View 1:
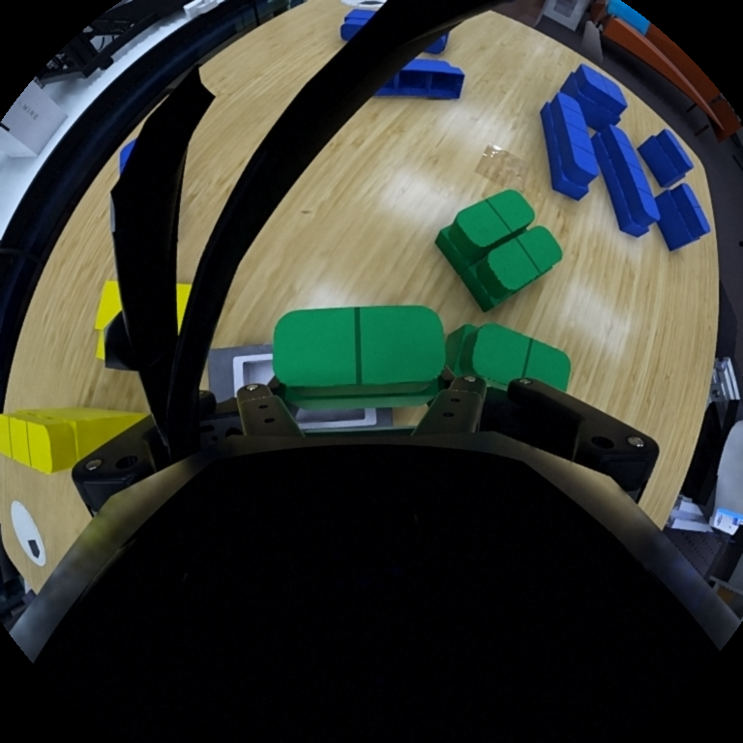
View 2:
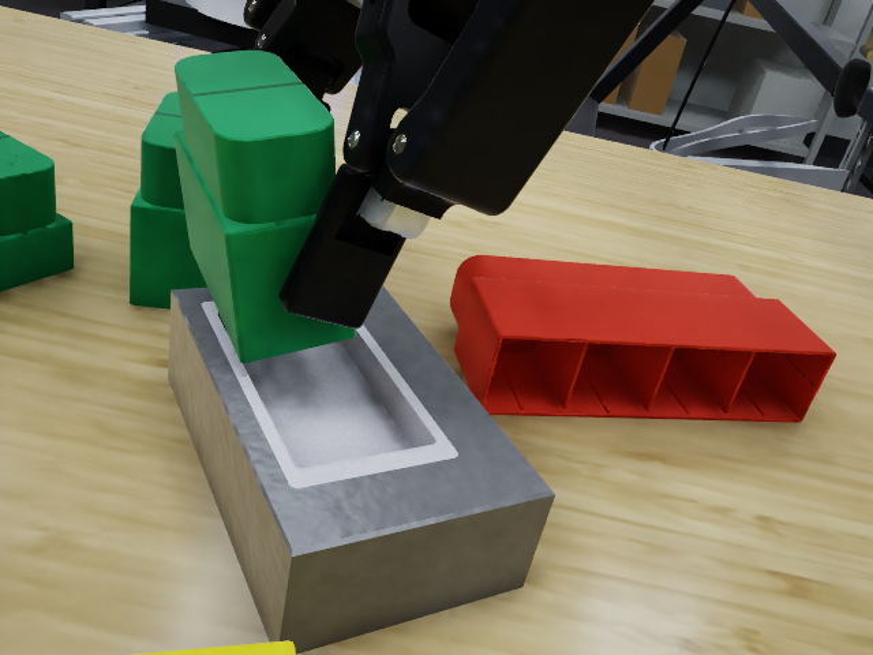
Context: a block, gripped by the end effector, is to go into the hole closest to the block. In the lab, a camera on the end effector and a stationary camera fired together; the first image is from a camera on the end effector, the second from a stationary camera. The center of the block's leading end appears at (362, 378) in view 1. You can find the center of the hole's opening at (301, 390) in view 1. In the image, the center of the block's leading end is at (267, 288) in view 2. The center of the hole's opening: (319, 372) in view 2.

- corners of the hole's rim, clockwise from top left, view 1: (242, 361), (360, 352), (365, 419), (246, 425)
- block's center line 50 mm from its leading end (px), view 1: (358, 351)
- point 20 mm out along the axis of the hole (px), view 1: (293, 390)
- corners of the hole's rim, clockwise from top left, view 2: (216, 311), (336, 301), (438, 443), (296, 469)
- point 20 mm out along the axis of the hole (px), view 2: (328, 308)
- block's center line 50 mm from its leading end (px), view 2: (252, 122)
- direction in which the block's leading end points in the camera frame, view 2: [-0.04, 0.81, 0.59]
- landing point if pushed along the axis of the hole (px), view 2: (265, 307)
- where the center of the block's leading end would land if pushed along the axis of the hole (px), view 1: (362, 378)

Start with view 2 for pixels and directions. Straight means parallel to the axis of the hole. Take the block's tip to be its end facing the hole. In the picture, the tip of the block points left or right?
right

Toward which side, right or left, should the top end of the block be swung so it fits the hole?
right

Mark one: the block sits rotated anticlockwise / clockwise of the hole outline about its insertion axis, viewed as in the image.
clockwise

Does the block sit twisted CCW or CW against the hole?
It sits twisted 2° CW.

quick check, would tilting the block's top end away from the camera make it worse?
no

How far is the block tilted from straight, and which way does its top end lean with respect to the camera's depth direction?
4 degrees, top end toward the camera

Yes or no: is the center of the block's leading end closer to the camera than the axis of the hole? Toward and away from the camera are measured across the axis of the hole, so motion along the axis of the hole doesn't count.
no

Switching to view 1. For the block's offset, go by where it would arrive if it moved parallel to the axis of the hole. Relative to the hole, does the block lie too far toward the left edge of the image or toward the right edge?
It lies too far toward the right edge.

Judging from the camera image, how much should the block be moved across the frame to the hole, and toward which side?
33.6 mm toward the left
